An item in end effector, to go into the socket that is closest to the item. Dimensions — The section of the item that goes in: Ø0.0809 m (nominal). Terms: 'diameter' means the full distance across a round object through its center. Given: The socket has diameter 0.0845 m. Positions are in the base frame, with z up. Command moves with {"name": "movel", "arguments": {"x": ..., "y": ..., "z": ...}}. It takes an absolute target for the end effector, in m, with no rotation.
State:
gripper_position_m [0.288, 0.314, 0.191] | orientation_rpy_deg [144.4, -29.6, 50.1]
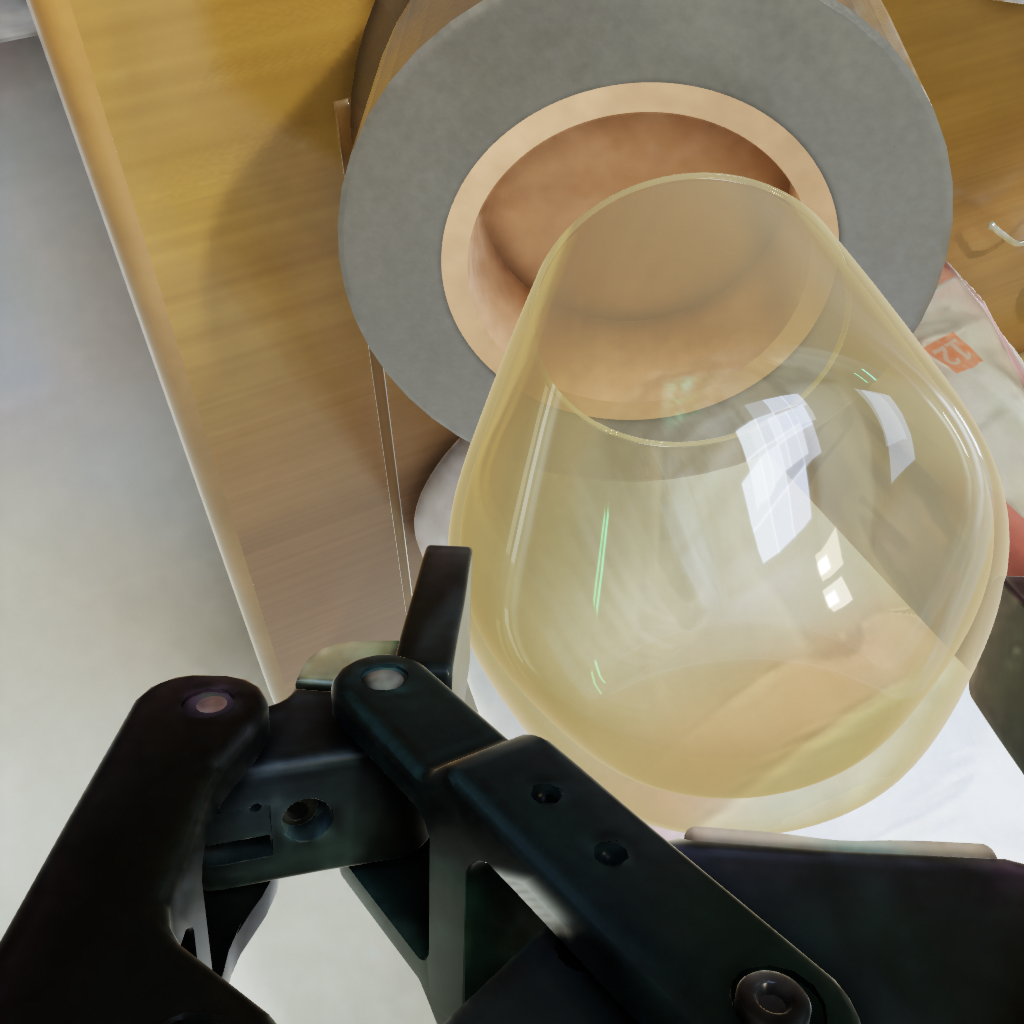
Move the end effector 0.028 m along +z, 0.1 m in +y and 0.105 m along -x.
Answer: {"name": "movel", "arguments": {"x": 0.183, "y": 0.414, "z": 0.219}}
